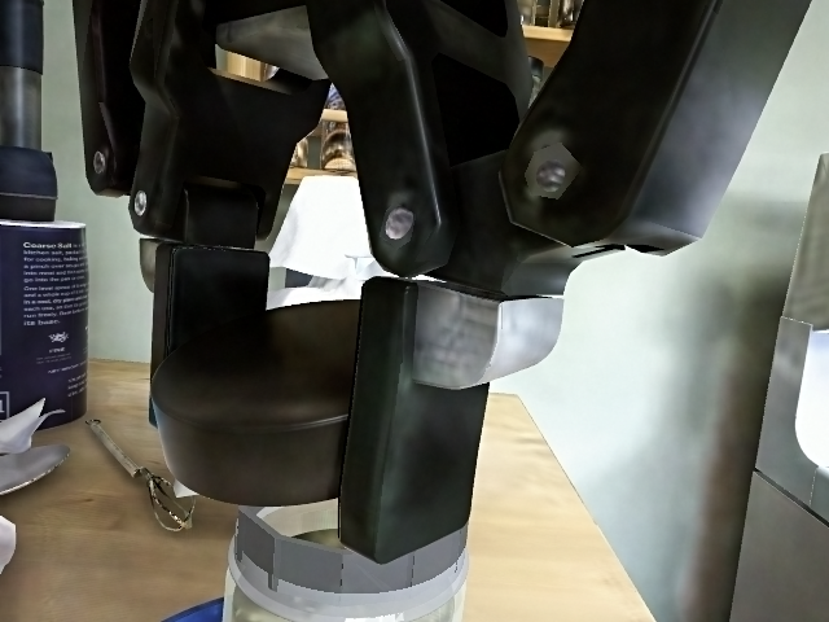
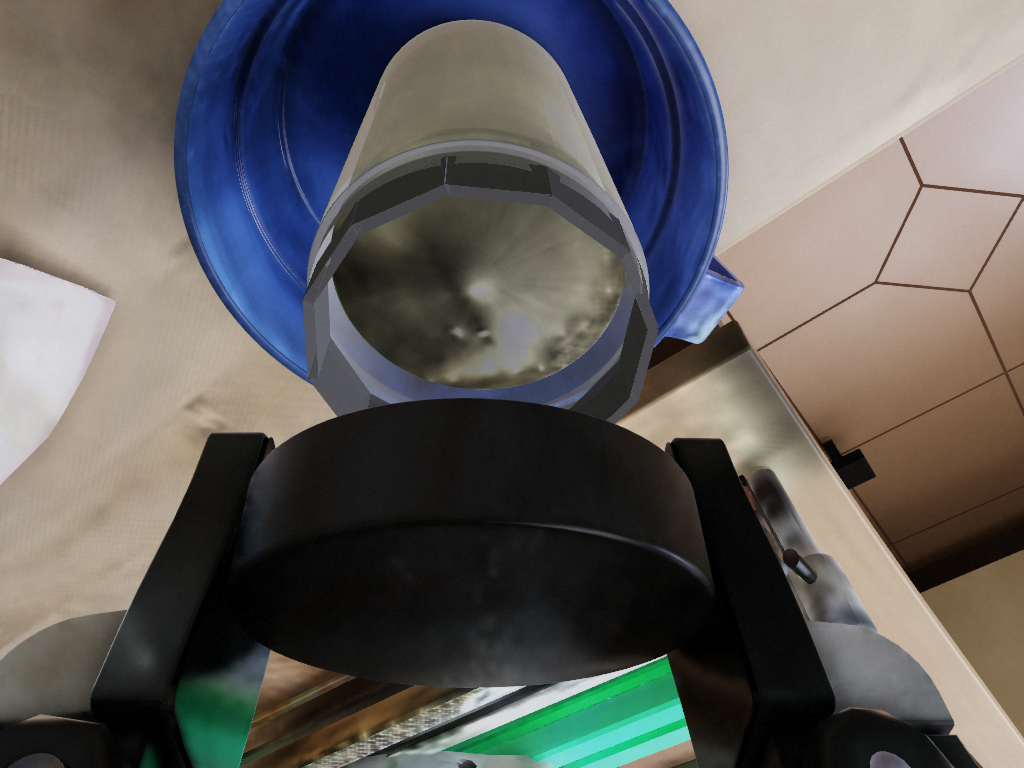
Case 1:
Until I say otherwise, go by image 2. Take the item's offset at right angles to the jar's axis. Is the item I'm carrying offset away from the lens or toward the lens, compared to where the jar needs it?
It's offset away from the lens.
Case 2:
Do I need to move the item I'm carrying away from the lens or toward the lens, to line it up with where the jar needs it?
I need to move it toward the lens.
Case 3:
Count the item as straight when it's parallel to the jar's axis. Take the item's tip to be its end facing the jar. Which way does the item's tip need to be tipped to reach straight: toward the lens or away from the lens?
Away from the lens, by 15°.
